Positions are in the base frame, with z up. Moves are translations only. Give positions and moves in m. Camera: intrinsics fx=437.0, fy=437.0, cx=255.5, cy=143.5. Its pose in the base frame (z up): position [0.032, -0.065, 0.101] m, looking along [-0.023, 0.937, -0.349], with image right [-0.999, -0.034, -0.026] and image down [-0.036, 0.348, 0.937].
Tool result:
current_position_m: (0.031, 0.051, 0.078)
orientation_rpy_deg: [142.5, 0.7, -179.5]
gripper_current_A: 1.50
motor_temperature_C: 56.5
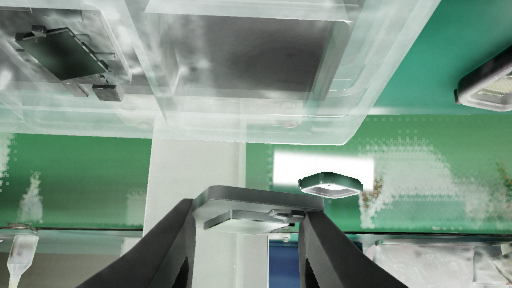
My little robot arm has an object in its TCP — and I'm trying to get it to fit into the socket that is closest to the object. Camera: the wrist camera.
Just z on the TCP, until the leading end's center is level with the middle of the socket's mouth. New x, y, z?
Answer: (0.031, 0.051, 0.044)

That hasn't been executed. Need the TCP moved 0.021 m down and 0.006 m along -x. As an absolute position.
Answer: (0.025, 0.051, 0.057)
